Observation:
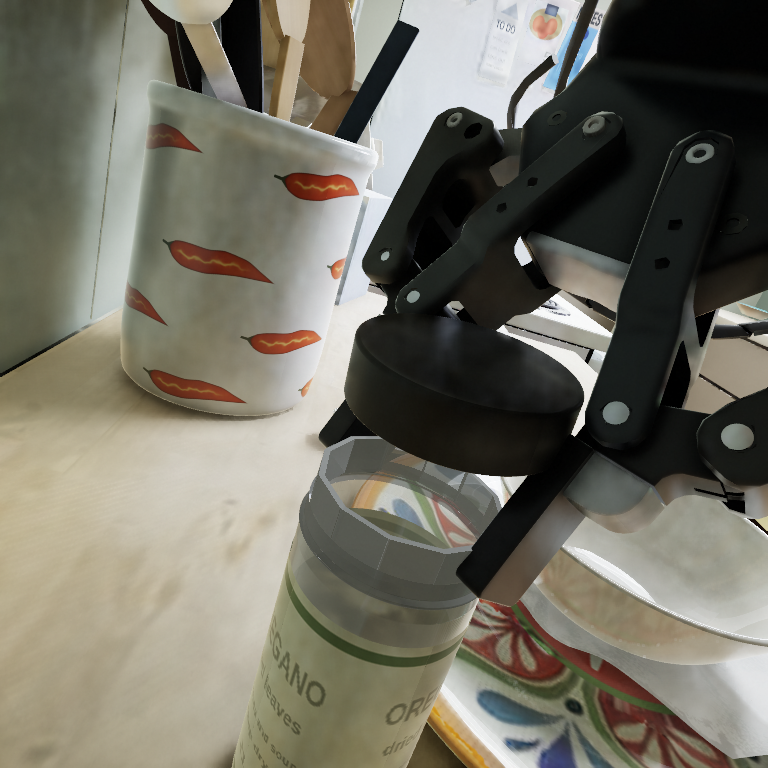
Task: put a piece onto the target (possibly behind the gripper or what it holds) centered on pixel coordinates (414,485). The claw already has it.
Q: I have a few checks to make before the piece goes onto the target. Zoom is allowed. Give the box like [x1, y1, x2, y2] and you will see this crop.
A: [230, 180, 700, 650]
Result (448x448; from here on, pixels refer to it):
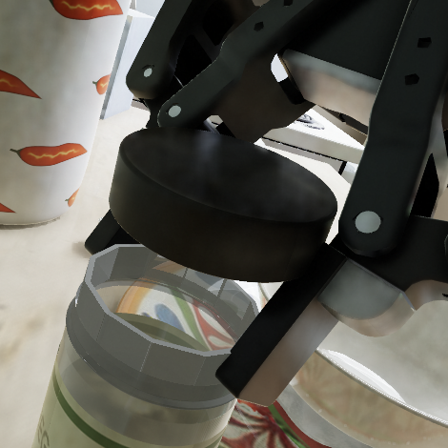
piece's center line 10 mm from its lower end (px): [224, 181]
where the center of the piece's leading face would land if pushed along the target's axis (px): [188, 284]
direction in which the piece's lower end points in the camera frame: [-0.22, 0.88, 0.42]
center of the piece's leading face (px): [213, 219]
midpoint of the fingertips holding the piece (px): [161, 327]
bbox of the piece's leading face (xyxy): [108, 172, 318, 284]
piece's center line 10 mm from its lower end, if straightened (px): [227, 181]
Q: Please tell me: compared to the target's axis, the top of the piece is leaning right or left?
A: left
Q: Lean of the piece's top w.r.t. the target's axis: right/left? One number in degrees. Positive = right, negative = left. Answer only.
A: -3
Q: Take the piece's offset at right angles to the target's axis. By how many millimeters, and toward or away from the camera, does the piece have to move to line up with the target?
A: 5.6 mm toward the camera.
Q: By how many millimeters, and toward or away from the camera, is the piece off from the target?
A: 5.6 mm away from the camera.
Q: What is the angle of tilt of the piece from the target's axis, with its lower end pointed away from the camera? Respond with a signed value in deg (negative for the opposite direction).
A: 4
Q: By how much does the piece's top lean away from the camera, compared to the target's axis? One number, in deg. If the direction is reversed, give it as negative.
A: -4
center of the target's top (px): [175, 291]
